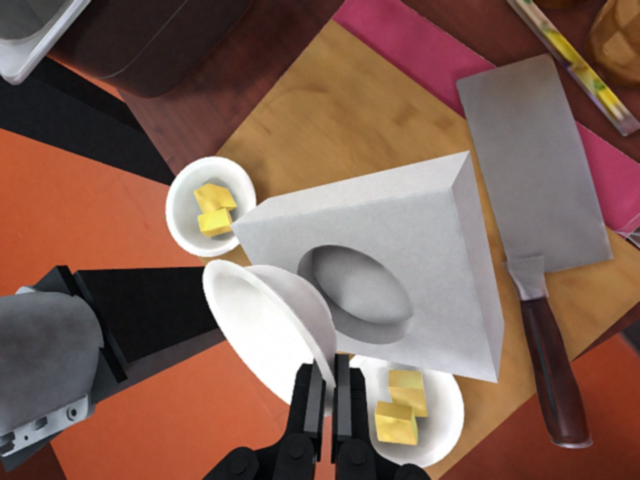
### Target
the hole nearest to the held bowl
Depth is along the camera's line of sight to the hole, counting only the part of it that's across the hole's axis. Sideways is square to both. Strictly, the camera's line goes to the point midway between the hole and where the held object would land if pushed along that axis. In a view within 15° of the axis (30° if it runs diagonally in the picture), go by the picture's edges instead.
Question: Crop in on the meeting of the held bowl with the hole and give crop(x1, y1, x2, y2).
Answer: crop(200, 170, 460, 430)
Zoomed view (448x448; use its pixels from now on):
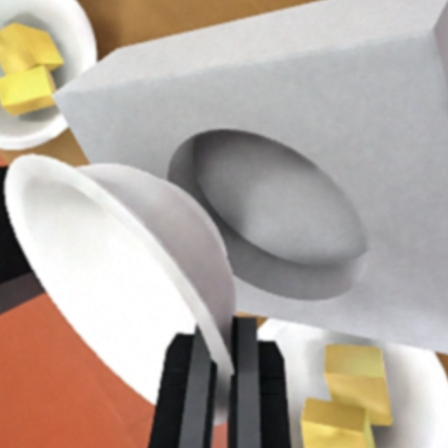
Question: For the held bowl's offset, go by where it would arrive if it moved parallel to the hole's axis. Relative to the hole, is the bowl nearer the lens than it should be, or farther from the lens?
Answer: Farther
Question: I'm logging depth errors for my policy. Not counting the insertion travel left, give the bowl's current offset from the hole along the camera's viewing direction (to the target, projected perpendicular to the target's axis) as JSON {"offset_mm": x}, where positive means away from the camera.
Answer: {"offset_mm": 14.0}
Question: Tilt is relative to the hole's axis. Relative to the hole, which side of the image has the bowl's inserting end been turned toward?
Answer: Right
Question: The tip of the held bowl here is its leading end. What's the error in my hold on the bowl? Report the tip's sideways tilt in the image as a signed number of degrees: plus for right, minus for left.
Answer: 8°
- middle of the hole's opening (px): (258, 221)
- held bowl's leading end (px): (179, 229)
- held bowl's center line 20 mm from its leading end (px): (136, 267)
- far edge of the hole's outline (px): (220, 265)
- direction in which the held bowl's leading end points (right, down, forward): [0.63, -0.46, 0.62]
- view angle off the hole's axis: 52°
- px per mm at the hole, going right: 3.1
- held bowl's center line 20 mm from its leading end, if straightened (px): (144, 272)
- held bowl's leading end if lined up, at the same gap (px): (241, 247)
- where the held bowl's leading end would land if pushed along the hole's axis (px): (198, 206)
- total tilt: 9°
